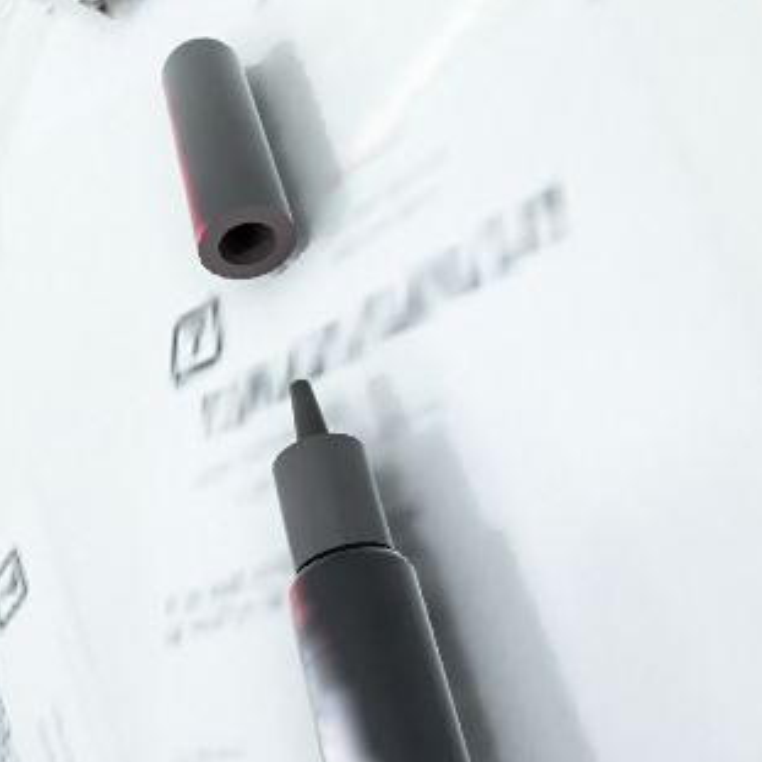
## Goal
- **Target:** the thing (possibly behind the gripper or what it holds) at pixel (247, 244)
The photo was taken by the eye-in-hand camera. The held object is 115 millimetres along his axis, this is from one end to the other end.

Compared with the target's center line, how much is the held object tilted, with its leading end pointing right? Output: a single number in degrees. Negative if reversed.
1
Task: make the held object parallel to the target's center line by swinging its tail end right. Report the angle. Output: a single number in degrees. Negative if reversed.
1
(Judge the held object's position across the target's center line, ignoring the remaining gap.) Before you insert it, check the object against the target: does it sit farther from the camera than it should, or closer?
Closer
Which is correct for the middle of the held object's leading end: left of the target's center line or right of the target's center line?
right
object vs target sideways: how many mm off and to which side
1.7 mm, right
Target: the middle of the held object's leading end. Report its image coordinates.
[299, 384]
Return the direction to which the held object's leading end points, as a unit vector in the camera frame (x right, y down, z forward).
[-0.17, -0.67, 0.72]
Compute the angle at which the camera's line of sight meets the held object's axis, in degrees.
52°
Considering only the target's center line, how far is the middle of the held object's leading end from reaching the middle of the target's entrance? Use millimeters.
28.8 mm
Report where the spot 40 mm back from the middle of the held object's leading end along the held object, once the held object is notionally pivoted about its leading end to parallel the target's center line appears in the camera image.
[381, 672]
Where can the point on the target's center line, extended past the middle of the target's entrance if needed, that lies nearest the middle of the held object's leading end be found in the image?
[289, 396]
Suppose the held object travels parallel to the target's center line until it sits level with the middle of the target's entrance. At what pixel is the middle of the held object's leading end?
[256, 232]
